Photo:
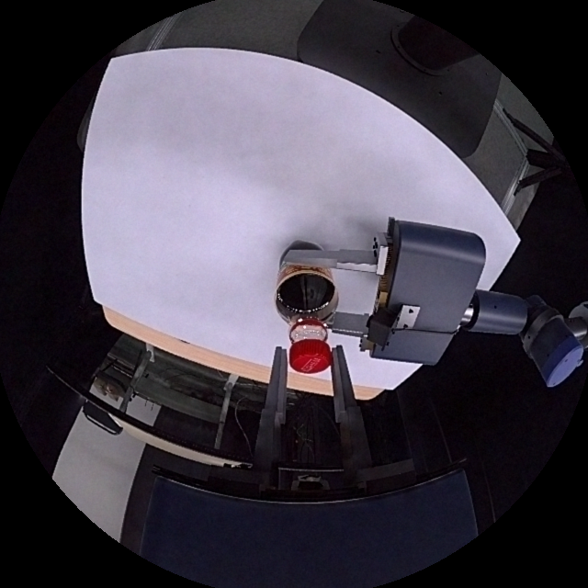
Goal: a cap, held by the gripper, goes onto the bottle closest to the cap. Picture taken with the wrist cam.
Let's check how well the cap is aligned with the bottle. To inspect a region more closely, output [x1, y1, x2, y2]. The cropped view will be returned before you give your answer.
[270, 290, 370, 390]
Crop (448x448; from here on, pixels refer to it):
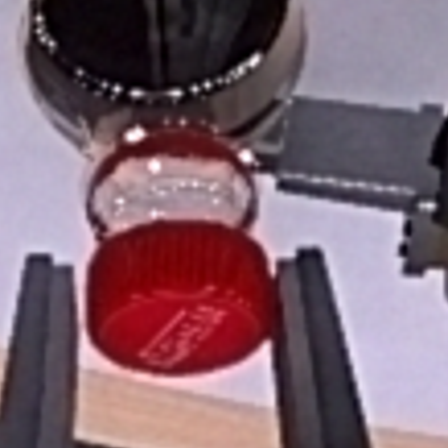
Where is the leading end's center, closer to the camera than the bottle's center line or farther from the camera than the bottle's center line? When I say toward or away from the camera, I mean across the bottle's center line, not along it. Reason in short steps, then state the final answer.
Leading end at [178, 271], bottle at [175, 262]
Gap along the axis ≈ 3.5 mm
Pushed straight on, it lands at [177, 254]
Its miss has a component of 7.6 px closer to the camera
Scale that way ≈ 3.94 px/mm
Offset = 7.6 / 3.94 = 1.9 mm
Final answer: closer
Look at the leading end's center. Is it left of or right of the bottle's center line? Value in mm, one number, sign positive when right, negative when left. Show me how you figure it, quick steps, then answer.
Leading end at [178, 271], bottle at [175, 262]
Gap along the axis ≈ 3.5 mm
Pushed straight on, it lands at [177, 254]
Its miss has a component of 2.1 px right
Scale that way ≈ 6.07 px/mm
Offset = 2.1 / 6.07 = 0.3 mm
Final answer: 0.3
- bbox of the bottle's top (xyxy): [99, 210, 250, 308]
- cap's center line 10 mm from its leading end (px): [179, 324]
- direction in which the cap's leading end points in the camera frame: [0.02, -0.65, 0.76]
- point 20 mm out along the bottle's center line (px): [180, 362]
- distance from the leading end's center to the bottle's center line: 2.0 mm
